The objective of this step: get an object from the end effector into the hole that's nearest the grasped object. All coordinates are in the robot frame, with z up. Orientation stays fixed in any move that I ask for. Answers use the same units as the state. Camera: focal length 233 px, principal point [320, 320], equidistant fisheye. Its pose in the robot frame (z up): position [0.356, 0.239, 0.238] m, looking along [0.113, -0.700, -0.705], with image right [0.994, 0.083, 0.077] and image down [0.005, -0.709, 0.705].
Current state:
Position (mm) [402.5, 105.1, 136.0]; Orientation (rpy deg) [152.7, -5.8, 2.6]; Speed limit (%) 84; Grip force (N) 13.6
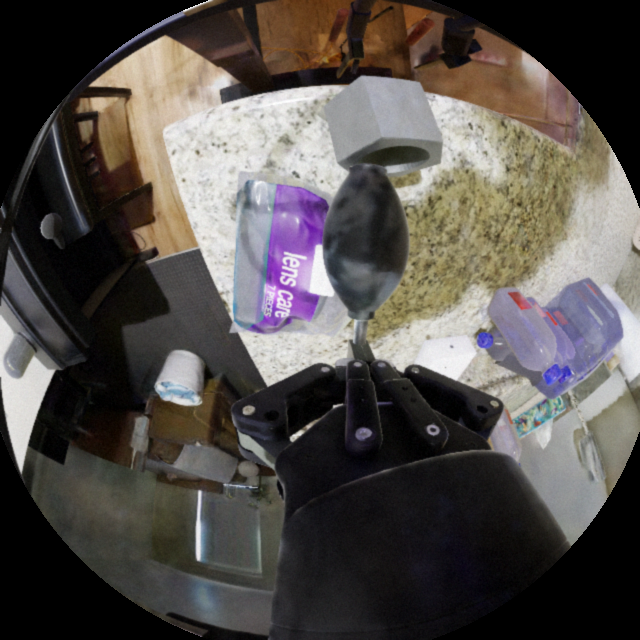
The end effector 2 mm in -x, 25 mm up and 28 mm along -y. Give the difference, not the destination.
[-2.0, -28.0, 25.0]
